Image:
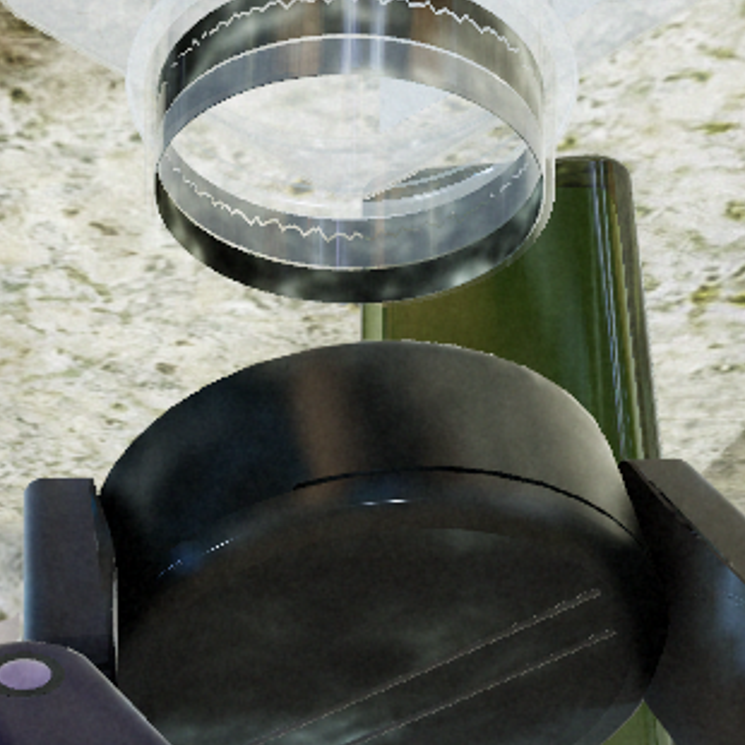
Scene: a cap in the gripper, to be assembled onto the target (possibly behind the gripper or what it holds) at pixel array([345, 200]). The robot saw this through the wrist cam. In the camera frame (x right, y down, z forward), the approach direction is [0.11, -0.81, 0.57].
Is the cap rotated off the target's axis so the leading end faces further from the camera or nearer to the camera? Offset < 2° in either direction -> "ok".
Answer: Further
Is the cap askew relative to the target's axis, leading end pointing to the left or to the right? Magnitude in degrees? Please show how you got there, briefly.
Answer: Leading end at (350,524)
10 mm back along its center line: (366,603)
If it were straight, that would be at (349,615)
The difference has a component of 17.2 px to the right
At about 10.12 px/mm, that's 17.2 / 10.12 = 1.7 mm
Its tail end leans asin(1.7 / 10) = 10° that way, so its leading end points to the left
Answer: Left, 10°
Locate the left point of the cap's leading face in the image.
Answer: (89,547)
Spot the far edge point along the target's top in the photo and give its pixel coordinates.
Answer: (343,310)
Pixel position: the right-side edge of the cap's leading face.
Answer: (613,500)
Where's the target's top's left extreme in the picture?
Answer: (141,197)
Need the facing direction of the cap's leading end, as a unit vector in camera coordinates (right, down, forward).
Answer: [-0.04, -0.64, 0.76]
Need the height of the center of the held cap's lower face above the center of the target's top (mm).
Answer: 42.3 mm
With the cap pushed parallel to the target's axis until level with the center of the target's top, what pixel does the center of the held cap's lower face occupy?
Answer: (354,198)
